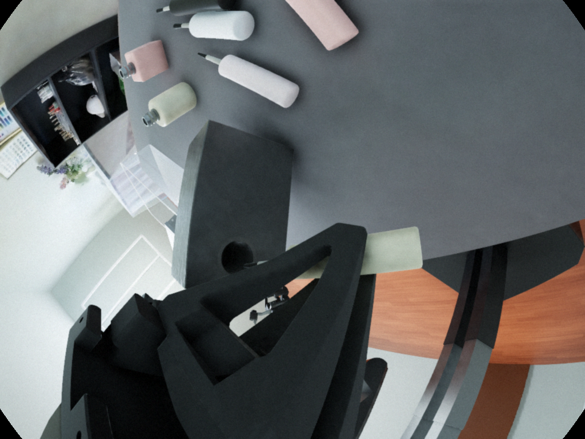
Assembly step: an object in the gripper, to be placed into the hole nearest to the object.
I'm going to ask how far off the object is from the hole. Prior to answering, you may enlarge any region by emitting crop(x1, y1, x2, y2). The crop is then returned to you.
crop(200, 170, 400, 370)
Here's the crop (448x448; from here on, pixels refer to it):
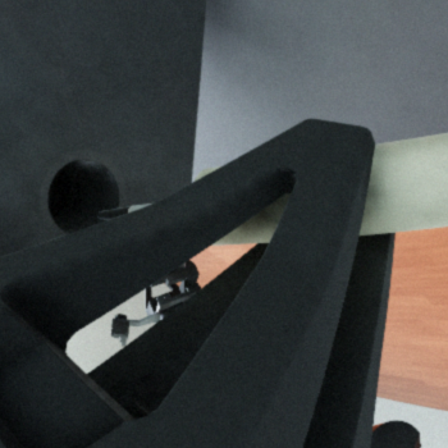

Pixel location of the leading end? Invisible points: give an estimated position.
(99, 215)

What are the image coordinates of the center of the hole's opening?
(84, 198)

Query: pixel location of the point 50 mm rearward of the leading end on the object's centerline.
(299, 198)

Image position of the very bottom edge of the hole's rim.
(76, 237)

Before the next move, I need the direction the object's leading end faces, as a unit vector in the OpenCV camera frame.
[-0.85, 0.17, 0.50]

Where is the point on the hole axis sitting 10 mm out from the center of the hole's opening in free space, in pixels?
(101, 201)

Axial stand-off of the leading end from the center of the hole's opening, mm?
17.5 mm

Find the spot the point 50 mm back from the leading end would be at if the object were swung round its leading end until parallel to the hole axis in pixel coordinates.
(239, 247)

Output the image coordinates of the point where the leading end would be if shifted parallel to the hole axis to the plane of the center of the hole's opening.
(70, 207)

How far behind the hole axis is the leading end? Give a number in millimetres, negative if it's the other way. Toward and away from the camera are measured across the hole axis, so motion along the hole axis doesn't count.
-3.4

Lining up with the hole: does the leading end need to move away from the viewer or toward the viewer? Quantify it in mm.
Away, 3.4 mm

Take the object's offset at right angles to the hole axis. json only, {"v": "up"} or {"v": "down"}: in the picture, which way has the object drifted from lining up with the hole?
{"v": "down"}

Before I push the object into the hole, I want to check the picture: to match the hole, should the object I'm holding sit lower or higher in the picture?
higher

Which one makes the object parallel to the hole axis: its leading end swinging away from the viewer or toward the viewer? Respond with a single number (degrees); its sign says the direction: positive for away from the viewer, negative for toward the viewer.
19

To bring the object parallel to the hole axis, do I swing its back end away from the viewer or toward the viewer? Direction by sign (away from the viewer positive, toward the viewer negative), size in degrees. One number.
-19

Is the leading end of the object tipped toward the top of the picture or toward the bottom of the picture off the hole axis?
Down

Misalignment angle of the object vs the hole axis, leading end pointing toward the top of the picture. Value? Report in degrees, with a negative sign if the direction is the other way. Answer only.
-12
